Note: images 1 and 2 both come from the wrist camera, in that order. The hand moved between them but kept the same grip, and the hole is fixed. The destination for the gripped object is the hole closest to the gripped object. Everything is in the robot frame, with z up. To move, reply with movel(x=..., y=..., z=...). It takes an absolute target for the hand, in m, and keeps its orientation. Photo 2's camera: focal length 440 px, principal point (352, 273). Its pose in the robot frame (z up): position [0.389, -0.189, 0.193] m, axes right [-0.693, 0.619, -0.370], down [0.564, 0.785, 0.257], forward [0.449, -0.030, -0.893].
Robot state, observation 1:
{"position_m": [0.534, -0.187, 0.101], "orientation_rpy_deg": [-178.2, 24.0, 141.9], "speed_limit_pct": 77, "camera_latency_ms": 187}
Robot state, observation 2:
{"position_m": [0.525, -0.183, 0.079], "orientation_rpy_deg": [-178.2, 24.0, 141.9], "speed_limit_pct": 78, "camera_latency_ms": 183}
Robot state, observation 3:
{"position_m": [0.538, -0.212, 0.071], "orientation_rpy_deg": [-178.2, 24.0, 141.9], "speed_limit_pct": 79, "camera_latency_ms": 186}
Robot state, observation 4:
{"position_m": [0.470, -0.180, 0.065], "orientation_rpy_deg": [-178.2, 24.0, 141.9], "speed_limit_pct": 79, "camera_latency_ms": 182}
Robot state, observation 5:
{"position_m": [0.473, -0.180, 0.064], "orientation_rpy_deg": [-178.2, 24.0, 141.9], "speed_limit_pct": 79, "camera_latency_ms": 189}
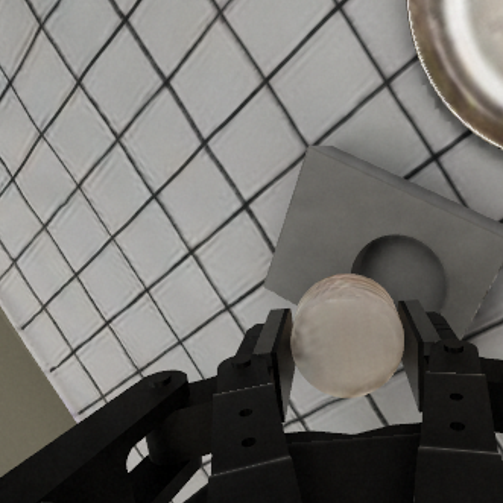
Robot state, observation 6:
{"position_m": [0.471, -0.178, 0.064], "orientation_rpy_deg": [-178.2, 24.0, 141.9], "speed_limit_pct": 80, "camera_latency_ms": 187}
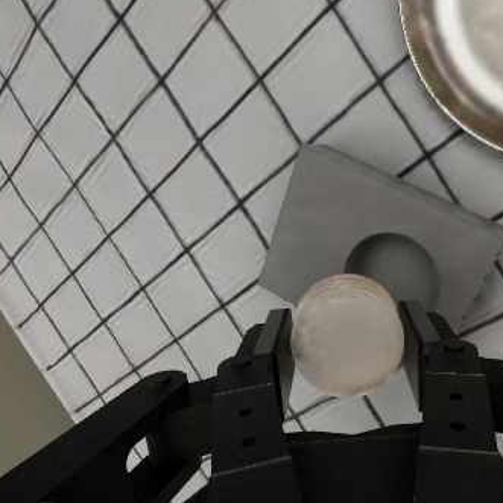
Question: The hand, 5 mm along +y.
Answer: movel(x=0.471, y=-0.173, z=0.064)
